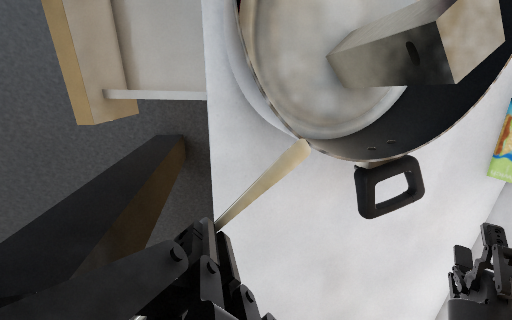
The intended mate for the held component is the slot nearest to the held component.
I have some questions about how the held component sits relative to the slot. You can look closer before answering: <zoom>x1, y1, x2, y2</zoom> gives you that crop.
<zoom>180, 0, 450, 270</zoom>
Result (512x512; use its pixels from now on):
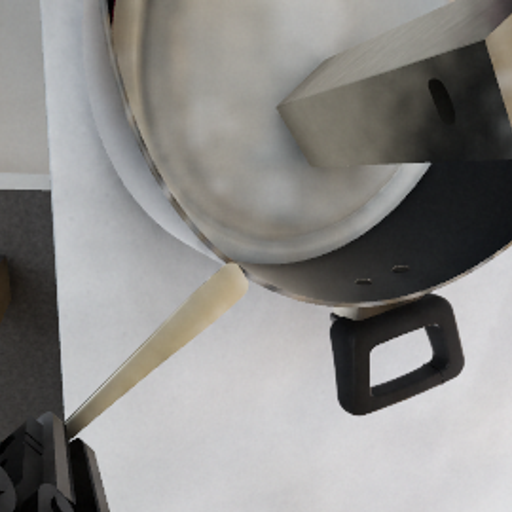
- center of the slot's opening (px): (442,102)
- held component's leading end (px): (242,273)
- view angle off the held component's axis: 68°
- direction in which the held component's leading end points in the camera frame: [0.74, -0.65, 0.13]
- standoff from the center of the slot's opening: 87.7 mm
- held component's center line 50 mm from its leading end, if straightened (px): (143,365)
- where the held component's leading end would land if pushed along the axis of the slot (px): (431,98)

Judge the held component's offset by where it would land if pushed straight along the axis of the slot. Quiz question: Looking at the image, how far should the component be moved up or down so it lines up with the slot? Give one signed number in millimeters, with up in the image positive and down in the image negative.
-3.5 mm

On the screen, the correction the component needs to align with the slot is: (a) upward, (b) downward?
(b) downward

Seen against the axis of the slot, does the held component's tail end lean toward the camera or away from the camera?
toward

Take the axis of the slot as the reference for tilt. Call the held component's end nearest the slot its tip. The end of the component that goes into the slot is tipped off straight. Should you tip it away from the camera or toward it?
toward

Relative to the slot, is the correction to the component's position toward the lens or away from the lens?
Toward the lens
